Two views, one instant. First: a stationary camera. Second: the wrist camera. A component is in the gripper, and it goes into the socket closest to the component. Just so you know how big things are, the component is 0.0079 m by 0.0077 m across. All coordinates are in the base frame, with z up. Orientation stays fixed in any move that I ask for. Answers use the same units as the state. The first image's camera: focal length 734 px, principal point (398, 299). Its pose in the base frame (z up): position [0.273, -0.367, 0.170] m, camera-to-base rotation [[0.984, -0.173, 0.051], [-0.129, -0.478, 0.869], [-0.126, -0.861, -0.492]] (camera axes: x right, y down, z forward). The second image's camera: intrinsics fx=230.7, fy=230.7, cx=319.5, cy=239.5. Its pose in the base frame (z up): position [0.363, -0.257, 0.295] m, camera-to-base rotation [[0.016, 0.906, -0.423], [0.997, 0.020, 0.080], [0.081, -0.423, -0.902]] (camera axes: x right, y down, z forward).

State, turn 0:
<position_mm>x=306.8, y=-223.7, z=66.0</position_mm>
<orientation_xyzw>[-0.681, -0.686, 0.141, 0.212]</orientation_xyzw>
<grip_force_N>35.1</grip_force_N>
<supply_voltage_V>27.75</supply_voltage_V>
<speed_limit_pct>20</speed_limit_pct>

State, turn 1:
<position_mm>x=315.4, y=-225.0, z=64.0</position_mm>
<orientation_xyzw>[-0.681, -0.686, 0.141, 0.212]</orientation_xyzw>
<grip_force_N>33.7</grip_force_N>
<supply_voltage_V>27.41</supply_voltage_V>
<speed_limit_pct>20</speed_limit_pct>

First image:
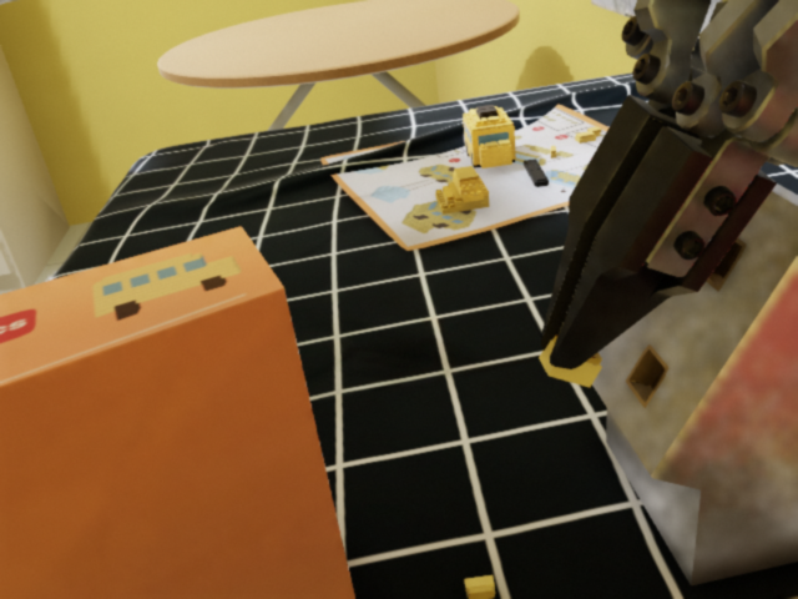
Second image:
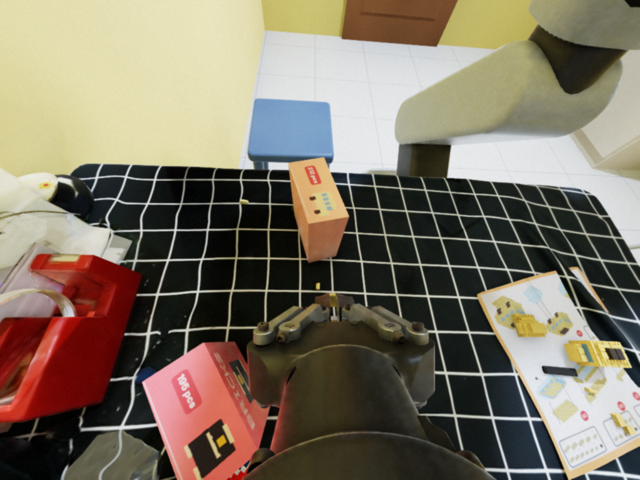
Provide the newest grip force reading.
33.7 N
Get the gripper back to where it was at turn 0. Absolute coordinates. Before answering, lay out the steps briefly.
Now at x=315.4, y=-225.0, z=64.0
Move by x=-8.6, y=1.3, z=2.0
x: 315.4 - 8.6 = 306.8
y: -225.0 + 1.3 = -223.7
z: 64.0 + 2.0 = 66.0
So: x=306.8, y=-223.7, z=66.0
